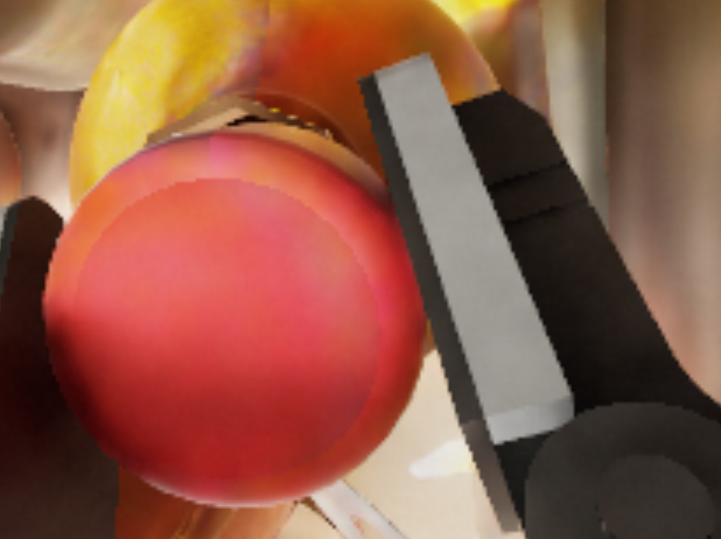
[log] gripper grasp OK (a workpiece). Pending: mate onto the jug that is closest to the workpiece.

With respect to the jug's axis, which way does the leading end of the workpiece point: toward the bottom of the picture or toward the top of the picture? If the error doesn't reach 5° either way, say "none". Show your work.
Leading end at (262, 276)
20 mm back along its center line: (228, 328)
If it were straight, that would be at (236, 319)
The difference has a component of 9.5 px toward the bottom of the picture
At about 10.75 px/mm, that's 9.5 / 10.75 = 0.9 mm
Its rear end leans asin(0.9 / 20) = 3° that way, so its leading end points toward the top of the picture
Answer: none

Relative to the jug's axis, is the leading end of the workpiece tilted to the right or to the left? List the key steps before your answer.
Leading end at (262, 276)
20 mm back along its center line: (228, 328)
If it were straight, that would be at (236, 319)
The difference has a component of 8.0 px to the left
At about 10.92 px/mm, that's 8.0 / 10.92 = 0.7 mm
Its rear end leans asin(0.7 / 20) = 2° that way, so its leading end points to the right
Answer: right

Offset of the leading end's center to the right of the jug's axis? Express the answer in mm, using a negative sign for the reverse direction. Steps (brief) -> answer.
Leading end at (262, 276), jug at (237, 220)
Gap along the axis ≈ 4.2 mm
Pushed straight on, it lands at (267, 270)
Its miss has a component of 29.5 px to the right
Scale that way ≈ 8.07 px/mm
Offset = 29.5 / 8.07 = 3.7 mm
Answer: 3.7

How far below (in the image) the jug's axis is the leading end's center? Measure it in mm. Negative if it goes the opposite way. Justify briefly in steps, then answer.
Leading end at (262, 276), jug at (237, 220)
Gap along the axis ≈ 4.2 mm
Pushed straight on, it lands at (267, 270)
Its miss has a component of 48.8 px toward the bottom of the picture
Scale that way ≈ 8.05 px/mm
Offset = 48.8 / 8.05 = 6.1 mm
Answer: 6.1
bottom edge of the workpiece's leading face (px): (263, 419)
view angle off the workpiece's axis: 16°
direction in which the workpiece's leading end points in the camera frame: [0.16, -0.19, 0.97]
